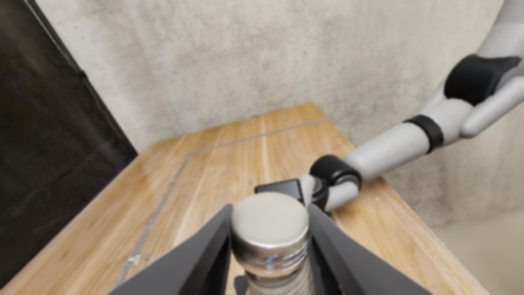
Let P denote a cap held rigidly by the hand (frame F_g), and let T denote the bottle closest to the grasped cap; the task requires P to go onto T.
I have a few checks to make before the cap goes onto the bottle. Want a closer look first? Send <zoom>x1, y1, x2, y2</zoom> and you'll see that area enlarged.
<zoom>220, 155, 360, 295</zoom>
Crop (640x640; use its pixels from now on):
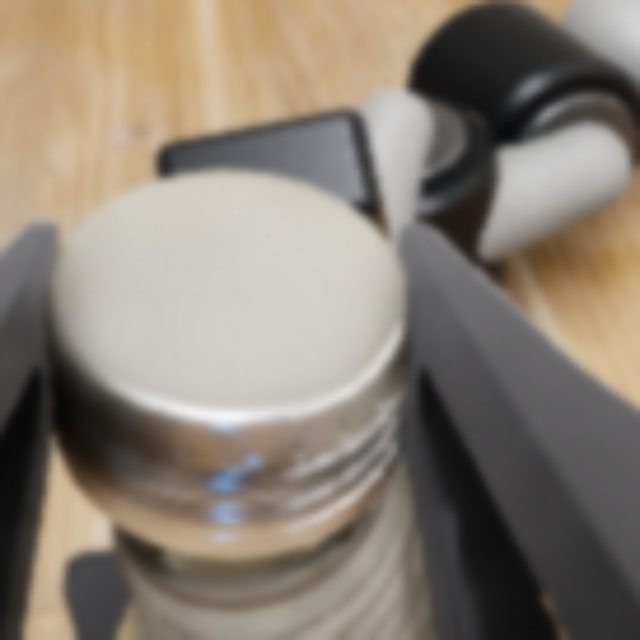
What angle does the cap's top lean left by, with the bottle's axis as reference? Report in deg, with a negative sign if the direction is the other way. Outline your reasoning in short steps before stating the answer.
Leading end at [227, 393]
10 mm back along its center line: [227, 325]
If it were straight, that would be at [205, 328]
The difference has a component of 22.3 px right
At about 9.45 px/mm, that's 22.3 / 9.45 = 2.4 mm
Its top leans asin(2.4 / 10) = 14° that way, so its leading end points left
So: -14
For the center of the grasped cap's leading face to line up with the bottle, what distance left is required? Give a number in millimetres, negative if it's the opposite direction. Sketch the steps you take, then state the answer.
Leading end at [227, 393], bottle at [243, 453]
Gap along the axis ≈ 10.2 mm
Pushed straight on, it lands at [248, 455]
Its miss has a component of 4.5 px right
Scale that way ≈ 8.77 px/mm
Offset = 4.5 / 8.77 = 0.5 mm
So: 0.5
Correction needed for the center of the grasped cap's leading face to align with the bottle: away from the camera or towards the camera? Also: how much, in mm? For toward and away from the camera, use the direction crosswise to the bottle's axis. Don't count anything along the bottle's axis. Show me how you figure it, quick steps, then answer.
Leading end at [227, 393], bottle at [243, 453]
Gap along the axis ≈ 10.2 mm
Pushed straight on, it lands at [248, 455]
Its miss has a component of 4.8 px towards the camera
Scale that way ≈ 7.31 px/mm
Offset = 4.8 / 7.31 = 0.7 mm
So: 0.7 mm away
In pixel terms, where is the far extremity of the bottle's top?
[208, 351]
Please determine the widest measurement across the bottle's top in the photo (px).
292
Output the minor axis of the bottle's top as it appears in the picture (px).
243
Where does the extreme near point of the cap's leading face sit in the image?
[280, 553]
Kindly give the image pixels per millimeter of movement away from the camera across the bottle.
7.3
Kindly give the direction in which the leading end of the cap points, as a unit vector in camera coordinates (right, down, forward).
[0.01, 0.90, 0.43]
